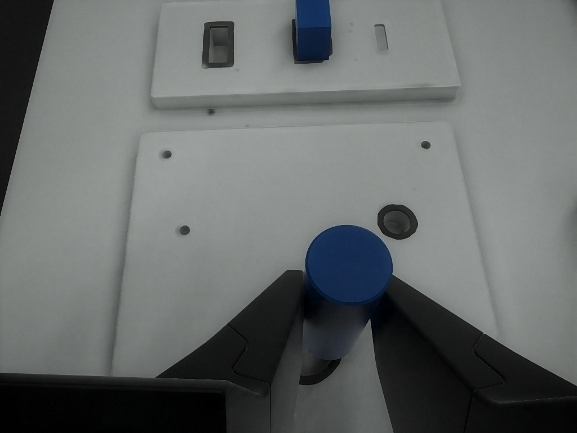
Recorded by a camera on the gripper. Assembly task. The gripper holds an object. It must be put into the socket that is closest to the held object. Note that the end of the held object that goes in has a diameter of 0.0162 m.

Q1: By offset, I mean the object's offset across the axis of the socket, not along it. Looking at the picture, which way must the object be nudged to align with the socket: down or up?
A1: Down
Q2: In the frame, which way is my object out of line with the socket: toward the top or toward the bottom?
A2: top
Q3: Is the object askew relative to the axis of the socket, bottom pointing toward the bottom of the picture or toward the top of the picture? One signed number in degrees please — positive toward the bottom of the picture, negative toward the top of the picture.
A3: +2
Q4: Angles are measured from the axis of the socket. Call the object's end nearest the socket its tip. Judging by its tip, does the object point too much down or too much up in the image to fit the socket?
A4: down
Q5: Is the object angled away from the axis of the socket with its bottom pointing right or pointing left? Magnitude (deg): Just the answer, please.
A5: Left, 1 degree
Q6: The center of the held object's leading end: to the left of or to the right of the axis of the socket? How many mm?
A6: Right, 6.3 mm
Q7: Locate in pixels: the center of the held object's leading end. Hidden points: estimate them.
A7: x=328, y=330
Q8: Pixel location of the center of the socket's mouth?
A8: x=305, y=344
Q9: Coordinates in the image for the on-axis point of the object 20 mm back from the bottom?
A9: x=334, y=309
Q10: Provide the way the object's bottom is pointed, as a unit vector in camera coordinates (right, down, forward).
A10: [0.00, 0.46, 0.89]
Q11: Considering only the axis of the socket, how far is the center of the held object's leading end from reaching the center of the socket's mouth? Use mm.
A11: Hard to tell when looking along the axis: probably 0 to 14 mm. A look from the side would help.
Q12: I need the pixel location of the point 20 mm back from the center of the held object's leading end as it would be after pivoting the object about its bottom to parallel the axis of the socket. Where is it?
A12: x=333, y=312
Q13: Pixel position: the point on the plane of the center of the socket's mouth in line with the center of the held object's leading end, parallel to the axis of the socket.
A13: x=326, y=336
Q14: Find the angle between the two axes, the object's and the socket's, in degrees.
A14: 2 degrees
